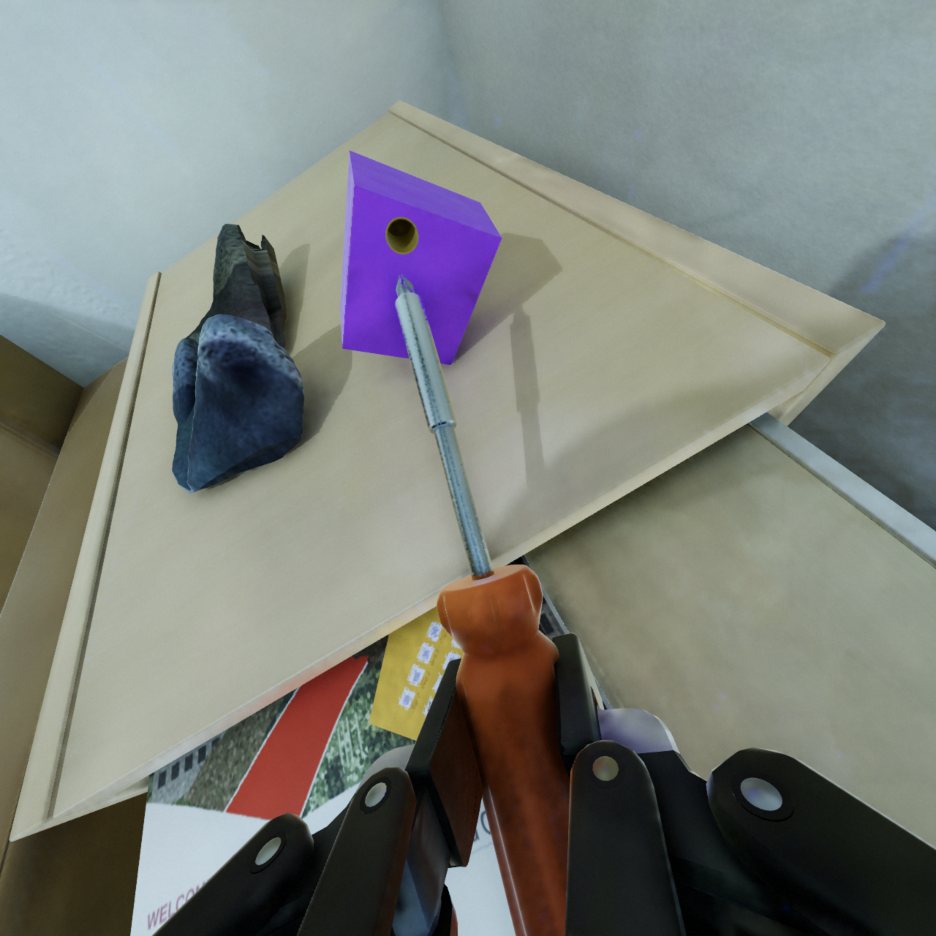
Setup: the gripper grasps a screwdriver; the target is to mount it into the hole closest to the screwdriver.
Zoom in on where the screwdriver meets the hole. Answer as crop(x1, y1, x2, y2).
crop(300, 170, 510, 380)
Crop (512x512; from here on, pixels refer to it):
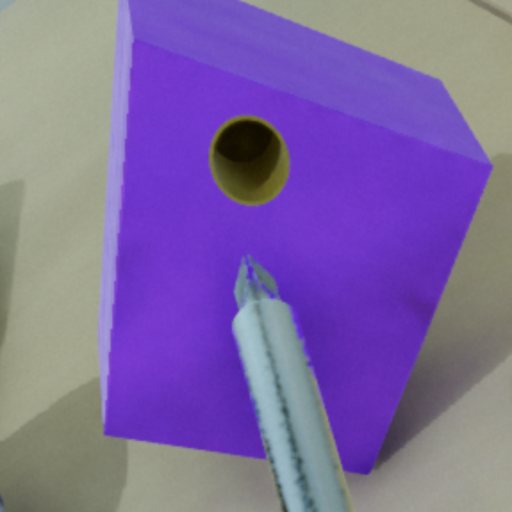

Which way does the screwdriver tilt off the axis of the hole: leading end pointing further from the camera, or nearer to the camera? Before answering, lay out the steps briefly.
Leading end at (246, 256)
30 mm back along its center line: (297, 440)
If it were straight, that would be at (277, 385)
The difference has a component of 66.2 px further from the camera
At about 6.75 px/mm, that's 66.2 / 6.75 = 9.8 mm
Its rear end leans asin(9.8 / 30) = 19° that way, so its leading end points nearer to the camera
Answer: nearer

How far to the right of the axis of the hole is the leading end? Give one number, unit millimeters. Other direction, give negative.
-4.0

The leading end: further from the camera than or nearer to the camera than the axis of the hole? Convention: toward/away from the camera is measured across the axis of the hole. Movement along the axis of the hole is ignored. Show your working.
Leading end at (246, 256), hole at (249, 162)
Gap along the axis ≈ 18.3 mm
Pushed straight in, it lands at (230, 193)
Its miss has a component of 25.9 px further from the camera
Scale that way ≈ 7.45 px/mm
Offset = 25.9 / 7.45 = 3.5 mm
Answer: further

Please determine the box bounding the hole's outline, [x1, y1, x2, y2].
[213, 119, 285, 201]

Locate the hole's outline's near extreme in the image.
(239, 120)

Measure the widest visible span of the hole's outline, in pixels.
83

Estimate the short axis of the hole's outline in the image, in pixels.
72

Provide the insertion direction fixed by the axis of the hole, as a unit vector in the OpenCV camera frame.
[-0.23, -0.83, 0.50]

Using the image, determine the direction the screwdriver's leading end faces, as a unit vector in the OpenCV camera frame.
[-0.27, -0.94, 0.19]
